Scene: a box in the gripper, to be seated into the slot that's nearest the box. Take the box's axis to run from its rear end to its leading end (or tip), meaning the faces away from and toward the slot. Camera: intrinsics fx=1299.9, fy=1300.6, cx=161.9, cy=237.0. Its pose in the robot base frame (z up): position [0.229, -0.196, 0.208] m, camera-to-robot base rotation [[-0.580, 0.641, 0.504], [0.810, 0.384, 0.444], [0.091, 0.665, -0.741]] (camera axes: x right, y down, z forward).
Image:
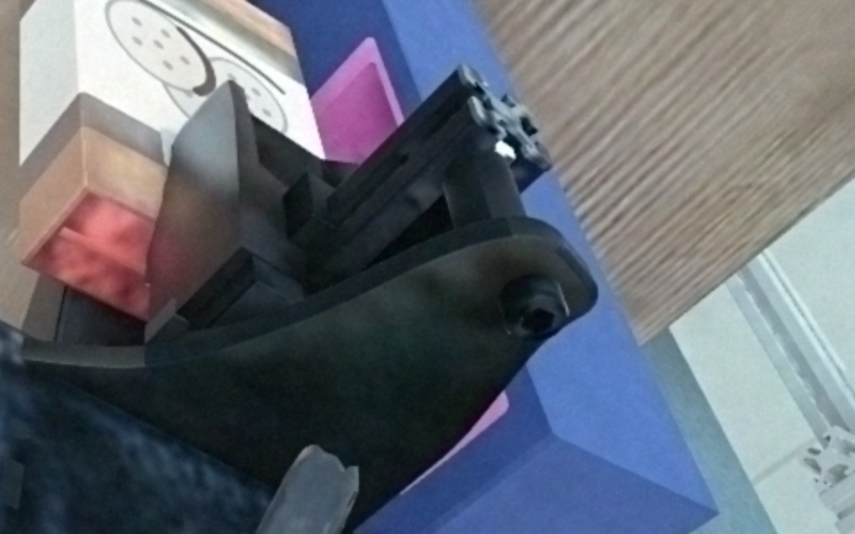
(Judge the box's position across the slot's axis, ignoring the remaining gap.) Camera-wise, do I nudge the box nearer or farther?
farther
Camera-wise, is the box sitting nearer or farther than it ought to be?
nearer
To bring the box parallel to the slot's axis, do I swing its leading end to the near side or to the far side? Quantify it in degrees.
0°
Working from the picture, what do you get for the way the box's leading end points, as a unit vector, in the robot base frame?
[0.01, 1.00, 0.01]
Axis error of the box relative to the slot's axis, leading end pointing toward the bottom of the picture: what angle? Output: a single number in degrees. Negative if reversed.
1
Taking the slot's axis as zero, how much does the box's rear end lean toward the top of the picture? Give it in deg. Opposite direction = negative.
1
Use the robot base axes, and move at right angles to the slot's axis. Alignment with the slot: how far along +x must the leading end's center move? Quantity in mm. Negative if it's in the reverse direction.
1.2
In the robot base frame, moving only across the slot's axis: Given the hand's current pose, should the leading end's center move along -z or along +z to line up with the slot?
-z
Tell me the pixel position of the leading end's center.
(294,188)
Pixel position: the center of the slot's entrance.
(383,234)
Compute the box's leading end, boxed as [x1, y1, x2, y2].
[235, 24, 376, 395]
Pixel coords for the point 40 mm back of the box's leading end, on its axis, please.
(85,73)
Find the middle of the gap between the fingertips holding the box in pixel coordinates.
(200,198)
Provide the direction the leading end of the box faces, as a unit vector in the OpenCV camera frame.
[0.80, 0.40, 0.44]
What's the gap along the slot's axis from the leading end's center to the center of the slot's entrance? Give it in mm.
20.8 mm
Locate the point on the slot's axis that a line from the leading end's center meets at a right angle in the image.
(288,185)
